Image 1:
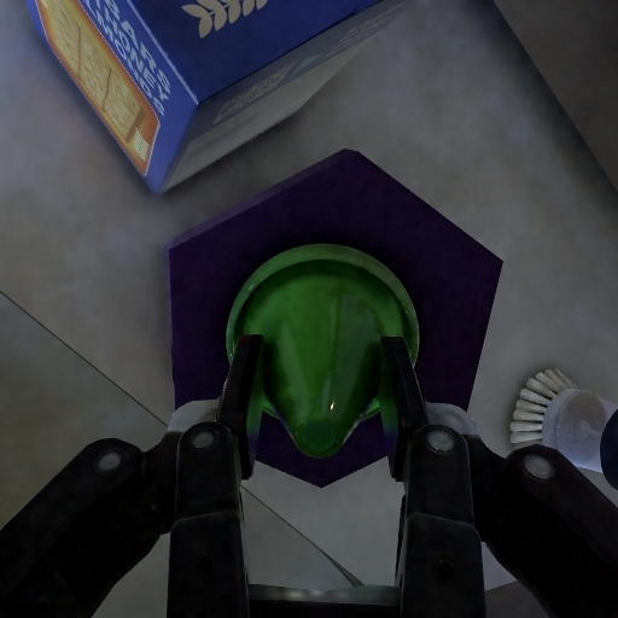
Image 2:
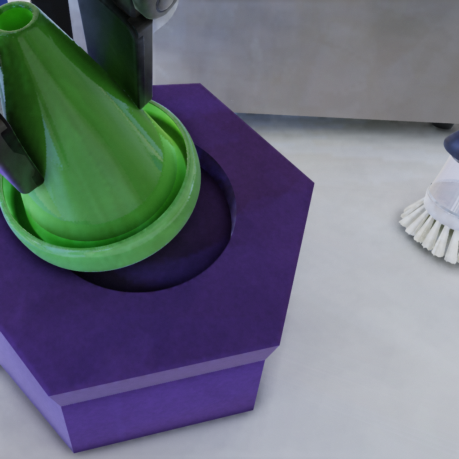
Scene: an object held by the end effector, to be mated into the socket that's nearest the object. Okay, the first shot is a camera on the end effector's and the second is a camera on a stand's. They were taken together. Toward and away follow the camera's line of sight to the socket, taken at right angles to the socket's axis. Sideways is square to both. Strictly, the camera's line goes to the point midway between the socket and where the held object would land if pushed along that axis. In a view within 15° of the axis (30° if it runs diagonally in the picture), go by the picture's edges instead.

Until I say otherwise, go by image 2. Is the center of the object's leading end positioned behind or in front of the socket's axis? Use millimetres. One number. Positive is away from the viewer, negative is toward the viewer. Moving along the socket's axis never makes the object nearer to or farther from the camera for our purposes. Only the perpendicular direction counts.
2.7
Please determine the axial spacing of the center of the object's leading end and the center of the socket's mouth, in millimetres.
9.5 mm
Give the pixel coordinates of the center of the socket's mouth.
[142, 201]
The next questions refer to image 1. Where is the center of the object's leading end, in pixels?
[322, 335]
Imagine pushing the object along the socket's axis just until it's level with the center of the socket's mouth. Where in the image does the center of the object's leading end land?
[318, 325]
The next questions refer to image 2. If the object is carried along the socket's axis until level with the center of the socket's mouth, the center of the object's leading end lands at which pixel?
[109, 198]
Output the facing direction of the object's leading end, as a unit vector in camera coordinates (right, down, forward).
[0.02, 0.43, 0.90]
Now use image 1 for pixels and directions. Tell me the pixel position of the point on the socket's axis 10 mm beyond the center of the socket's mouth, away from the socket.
[343, 356]
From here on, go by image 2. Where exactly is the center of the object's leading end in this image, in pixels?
[107, 183]
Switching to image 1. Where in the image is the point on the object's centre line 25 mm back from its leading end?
[322, 362]
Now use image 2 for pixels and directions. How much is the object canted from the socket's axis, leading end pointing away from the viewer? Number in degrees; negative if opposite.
3
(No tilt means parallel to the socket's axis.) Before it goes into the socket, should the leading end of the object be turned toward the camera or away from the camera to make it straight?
toward
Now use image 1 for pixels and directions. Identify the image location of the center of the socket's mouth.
[337, 345]
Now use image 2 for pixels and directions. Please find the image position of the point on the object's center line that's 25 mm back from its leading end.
[84, 142]
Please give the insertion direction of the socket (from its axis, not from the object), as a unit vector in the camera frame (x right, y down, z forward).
[-0.16, 0.50, 0.85]
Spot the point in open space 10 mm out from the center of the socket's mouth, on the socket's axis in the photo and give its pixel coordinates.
[141, 187]
